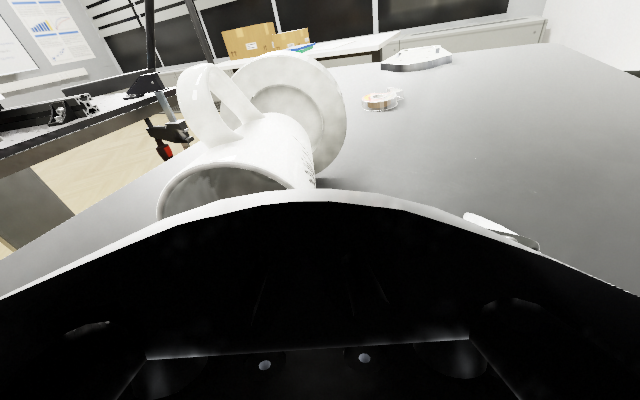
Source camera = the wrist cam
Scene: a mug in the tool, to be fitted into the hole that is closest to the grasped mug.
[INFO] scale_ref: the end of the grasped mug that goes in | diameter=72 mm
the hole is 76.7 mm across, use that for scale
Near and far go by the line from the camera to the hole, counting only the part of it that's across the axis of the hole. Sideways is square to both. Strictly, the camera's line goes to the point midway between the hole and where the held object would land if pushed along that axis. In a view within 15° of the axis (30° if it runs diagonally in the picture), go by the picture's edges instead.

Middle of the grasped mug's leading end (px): (275, 149)
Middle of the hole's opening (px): (283, 127)
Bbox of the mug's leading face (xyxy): [239, 112, 311, 180]
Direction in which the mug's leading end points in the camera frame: [0.00, -0.53, 0.85]
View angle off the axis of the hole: 22 deg
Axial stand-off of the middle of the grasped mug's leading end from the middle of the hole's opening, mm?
Can't tell exactly from this far: probably 7 to 33 mm. A closer look would help.
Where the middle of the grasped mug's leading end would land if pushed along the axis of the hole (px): (277, 143)
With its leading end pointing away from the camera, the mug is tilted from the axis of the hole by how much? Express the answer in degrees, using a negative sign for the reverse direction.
4
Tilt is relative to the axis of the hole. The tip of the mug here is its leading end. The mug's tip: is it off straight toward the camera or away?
Away, by 4°.
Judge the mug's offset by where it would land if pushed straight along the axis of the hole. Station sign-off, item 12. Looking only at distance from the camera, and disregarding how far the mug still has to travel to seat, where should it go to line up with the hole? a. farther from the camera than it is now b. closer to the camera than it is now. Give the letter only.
b
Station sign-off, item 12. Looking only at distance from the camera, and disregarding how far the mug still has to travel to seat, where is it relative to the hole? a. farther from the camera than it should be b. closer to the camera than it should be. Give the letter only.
a
